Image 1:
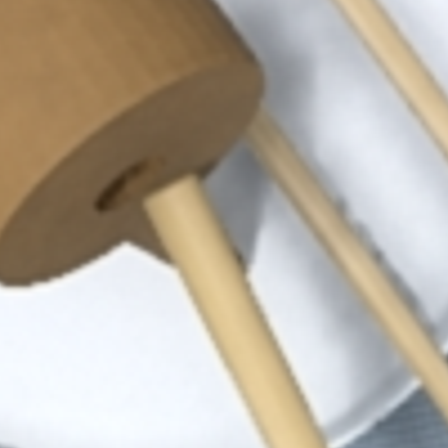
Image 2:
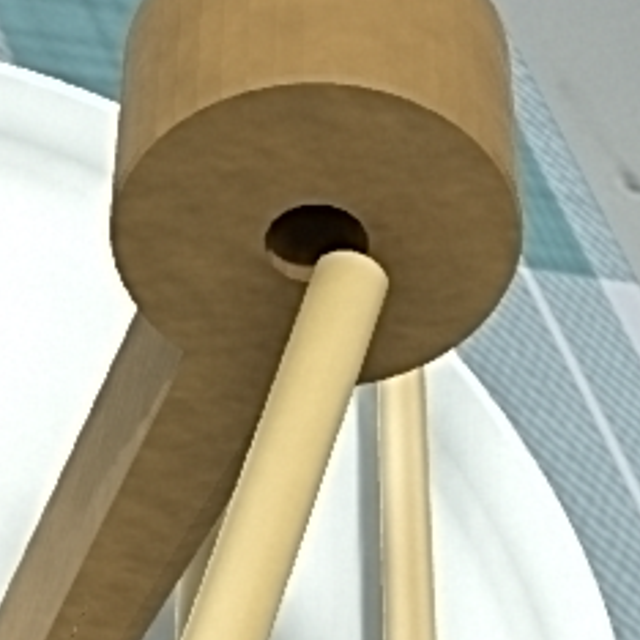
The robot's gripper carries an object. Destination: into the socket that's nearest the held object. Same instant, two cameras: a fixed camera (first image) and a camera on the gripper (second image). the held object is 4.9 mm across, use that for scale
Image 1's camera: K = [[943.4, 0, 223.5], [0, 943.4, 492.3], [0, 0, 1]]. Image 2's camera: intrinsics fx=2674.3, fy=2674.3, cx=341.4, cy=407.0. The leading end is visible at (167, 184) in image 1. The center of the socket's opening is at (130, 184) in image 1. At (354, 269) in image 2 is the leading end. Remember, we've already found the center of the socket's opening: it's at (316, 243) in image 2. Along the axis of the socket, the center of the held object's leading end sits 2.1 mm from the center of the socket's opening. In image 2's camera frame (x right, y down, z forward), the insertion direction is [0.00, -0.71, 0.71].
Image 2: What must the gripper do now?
Swing the object's back end 16° to the right and 12° toward the viewer, pivoting on its leading end. Move the object 2.5 mm to the left. Then guide it straight in.
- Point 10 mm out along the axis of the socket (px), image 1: (201, 284)
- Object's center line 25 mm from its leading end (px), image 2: (243, 588)
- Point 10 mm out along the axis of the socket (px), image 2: (315, 347)
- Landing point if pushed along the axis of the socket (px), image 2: (354, 248)
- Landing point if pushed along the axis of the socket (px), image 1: (152, 163)
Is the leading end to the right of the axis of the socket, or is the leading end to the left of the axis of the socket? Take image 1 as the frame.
Right
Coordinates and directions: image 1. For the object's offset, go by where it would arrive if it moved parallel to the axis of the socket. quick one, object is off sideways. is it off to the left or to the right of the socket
to the right
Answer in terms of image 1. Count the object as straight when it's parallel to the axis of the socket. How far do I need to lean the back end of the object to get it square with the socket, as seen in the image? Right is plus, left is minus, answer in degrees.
9°
